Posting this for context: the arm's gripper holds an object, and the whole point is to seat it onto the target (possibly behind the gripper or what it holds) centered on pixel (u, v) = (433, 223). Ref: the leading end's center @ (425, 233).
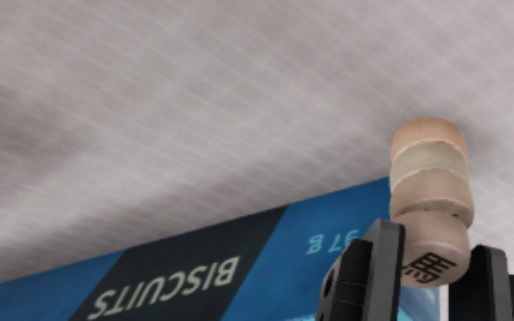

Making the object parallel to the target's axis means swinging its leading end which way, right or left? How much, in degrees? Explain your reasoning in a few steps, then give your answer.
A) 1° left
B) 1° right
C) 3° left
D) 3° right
Leading end at (425, 233)
10 mm back along its center line: (425, 266)
If it were straight, that would be at (427, 266)
The difference has a component of 2.2 px left
At about 3.69 px/mm, that's 2.2 / 3.69 = 0.6 mm
Its tail end leans asin(0.6 / 10) = 3° that way, so its leading end points right
Final answer: C
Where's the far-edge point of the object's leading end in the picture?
(427, 255)
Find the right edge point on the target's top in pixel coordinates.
(474, 219)
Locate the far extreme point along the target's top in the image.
(434, 245)
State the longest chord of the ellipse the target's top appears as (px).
84
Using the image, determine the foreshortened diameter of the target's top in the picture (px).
46
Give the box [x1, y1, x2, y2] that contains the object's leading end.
[383, 208, 467, 255]
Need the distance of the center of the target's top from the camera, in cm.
13.9 cm
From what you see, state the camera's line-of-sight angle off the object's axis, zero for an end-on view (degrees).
58
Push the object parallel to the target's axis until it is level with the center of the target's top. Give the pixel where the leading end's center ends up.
(425, 226)
